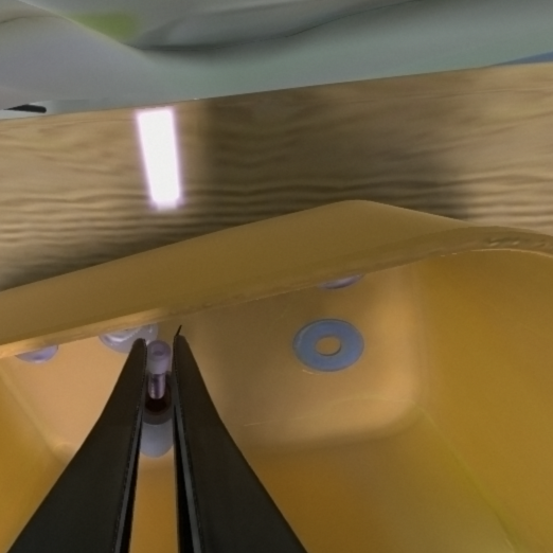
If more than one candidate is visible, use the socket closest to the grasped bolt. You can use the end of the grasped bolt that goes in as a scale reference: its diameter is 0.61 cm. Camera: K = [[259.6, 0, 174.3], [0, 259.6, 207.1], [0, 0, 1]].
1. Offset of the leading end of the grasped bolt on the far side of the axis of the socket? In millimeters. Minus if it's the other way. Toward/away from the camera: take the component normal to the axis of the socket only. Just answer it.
0.0
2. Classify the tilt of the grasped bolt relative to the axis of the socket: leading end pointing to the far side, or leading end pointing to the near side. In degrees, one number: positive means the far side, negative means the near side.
-8
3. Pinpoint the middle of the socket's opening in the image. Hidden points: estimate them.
(156, 396)
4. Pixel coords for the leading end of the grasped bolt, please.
(156, 391)
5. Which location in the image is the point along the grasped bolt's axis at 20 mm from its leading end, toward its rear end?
(158, 354)
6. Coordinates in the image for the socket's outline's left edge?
(142, 396)
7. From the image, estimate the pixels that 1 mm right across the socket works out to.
2.5
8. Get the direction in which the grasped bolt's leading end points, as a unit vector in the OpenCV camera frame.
[-0.05, 0.93, 0.36]
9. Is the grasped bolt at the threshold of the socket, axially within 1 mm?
No
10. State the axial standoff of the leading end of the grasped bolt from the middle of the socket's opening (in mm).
3.4 mm
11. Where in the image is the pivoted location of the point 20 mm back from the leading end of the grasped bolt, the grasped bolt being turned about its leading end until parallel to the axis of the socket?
(157, 362)
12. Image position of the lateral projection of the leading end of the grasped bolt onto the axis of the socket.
(156, 391)
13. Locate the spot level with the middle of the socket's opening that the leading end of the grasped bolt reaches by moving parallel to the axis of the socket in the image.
(156, 396)
